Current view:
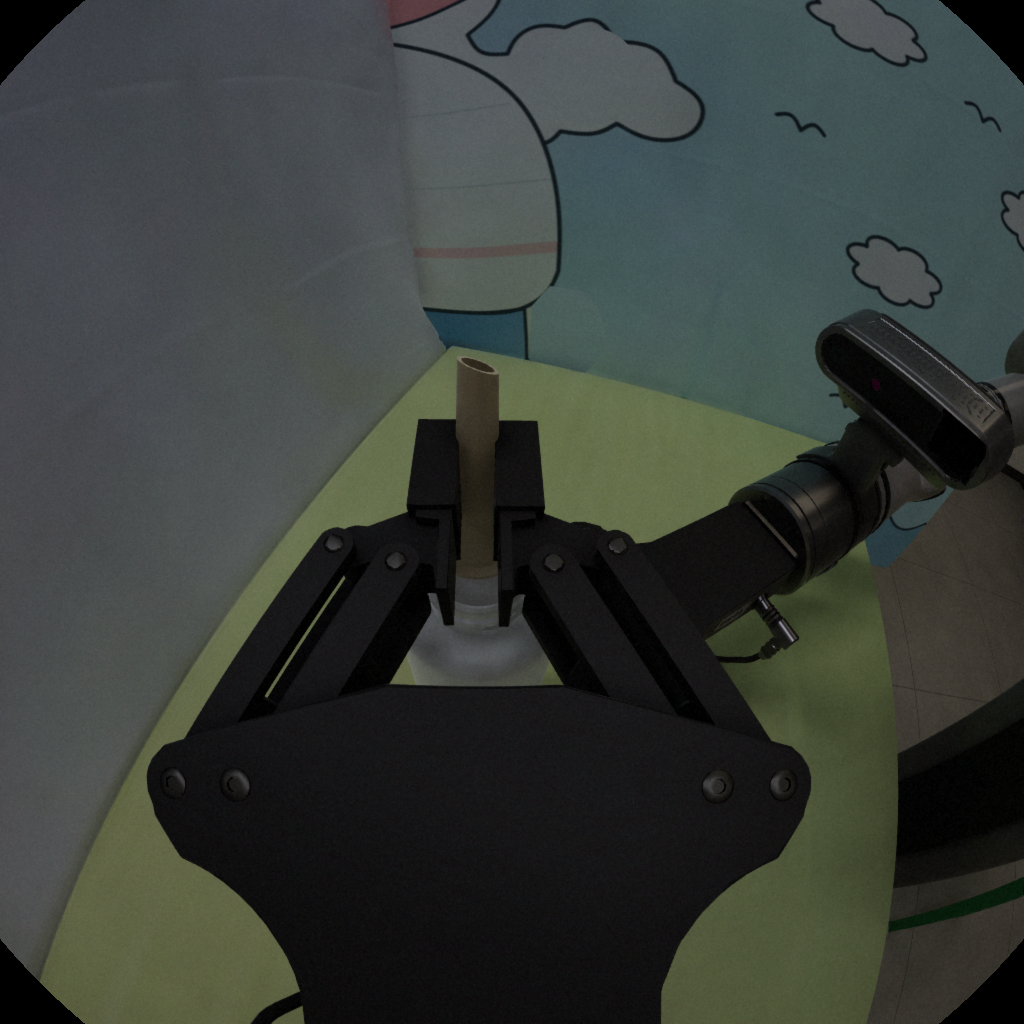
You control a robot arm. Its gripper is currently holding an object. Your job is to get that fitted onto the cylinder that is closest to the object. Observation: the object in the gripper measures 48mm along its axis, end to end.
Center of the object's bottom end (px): (477, 539)
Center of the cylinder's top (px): (478, 565)
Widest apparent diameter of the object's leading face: 94 px
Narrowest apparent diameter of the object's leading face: 76 px
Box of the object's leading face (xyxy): [430, 503, 524, 579]
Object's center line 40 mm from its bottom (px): (477, 397)
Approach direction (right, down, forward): [-0.06, 0.68, 0.73]
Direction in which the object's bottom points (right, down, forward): [-0.06, 0.63, 0.78]
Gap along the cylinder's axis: 1 mm
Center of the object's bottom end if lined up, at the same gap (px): (478, 561)
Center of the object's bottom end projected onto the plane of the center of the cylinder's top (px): (477, 542)
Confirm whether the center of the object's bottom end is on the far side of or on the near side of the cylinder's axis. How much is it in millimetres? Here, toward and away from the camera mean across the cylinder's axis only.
Far side, 7 mm
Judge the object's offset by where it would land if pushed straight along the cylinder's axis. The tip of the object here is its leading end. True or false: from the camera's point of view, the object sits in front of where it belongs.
False
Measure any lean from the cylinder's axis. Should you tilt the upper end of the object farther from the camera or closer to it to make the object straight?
farther
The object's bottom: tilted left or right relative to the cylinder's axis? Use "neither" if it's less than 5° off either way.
neither
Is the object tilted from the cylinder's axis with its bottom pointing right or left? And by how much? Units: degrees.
0°
